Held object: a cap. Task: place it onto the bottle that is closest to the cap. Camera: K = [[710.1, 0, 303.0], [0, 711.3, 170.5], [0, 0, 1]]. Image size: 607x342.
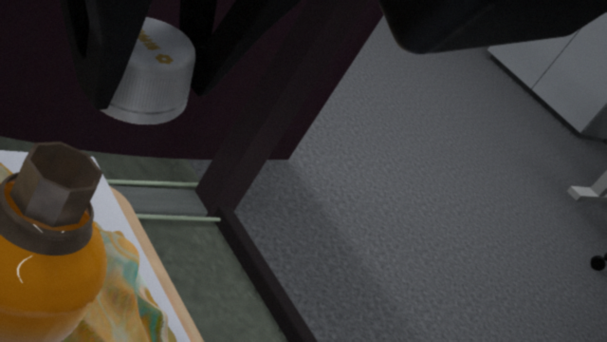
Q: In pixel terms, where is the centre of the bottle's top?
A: (65, 165)
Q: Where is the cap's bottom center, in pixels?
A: (136, 93)
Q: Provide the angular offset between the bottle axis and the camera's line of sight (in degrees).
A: 55°
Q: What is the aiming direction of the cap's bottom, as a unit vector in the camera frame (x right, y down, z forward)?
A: [-0.29, 0.74, 0.61]
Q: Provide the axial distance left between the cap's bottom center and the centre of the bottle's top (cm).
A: 3.66 cm
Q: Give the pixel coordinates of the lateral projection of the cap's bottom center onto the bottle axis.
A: (107, 77)
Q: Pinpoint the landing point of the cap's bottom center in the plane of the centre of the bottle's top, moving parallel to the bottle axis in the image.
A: (92, 180)
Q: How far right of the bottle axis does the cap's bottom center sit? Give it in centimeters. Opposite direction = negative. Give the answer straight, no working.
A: 0.99
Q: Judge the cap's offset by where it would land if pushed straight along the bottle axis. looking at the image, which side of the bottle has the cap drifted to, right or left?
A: right
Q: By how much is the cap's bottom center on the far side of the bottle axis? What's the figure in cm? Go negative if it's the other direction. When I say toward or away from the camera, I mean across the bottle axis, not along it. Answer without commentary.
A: -0.10
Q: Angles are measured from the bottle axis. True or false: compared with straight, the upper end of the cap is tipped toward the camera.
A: True
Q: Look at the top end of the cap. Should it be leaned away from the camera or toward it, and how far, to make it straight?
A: Away from the camera, 8 degrees
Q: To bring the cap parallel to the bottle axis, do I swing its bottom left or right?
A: left
